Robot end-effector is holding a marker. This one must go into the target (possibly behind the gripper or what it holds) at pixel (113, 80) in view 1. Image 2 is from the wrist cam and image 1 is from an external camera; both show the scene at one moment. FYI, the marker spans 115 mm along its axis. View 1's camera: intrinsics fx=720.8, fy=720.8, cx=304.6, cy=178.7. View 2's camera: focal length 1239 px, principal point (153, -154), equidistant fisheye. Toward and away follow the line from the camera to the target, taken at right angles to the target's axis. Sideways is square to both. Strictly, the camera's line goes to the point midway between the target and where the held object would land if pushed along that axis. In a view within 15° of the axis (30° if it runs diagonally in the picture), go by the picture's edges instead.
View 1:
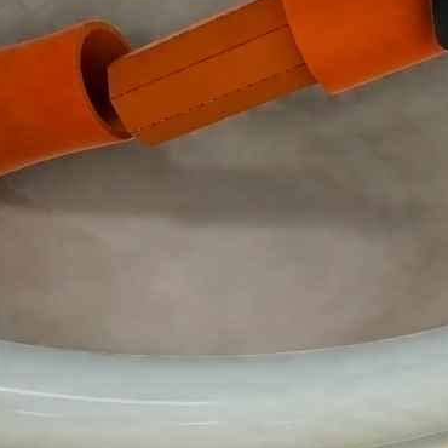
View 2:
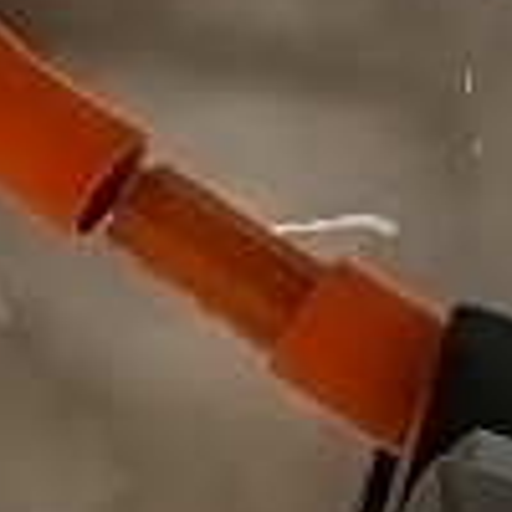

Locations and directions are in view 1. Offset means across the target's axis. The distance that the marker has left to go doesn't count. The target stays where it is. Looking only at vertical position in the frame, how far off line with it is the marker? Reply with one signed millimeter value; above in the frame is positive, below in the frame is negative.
-3.7 mm

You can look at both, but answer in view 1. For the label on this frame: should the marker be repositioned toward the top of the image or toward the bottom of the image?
Top

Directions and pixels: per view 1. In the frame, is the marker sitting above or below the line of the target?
Below

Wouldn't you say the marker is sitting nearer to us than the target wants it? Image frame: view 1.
Yes

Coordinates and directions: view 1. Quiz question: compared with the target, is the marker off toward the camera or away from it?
Toward it

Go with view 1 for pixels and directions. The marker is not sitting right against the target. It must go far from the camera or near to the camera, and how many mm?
Far from the camera, by 1.1 mm.

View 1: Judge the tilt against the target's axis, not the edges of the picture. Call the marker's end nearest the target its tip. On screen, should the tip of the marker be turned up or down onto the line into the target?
up

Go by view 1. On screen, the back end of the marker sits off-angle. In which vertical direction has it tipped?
Up
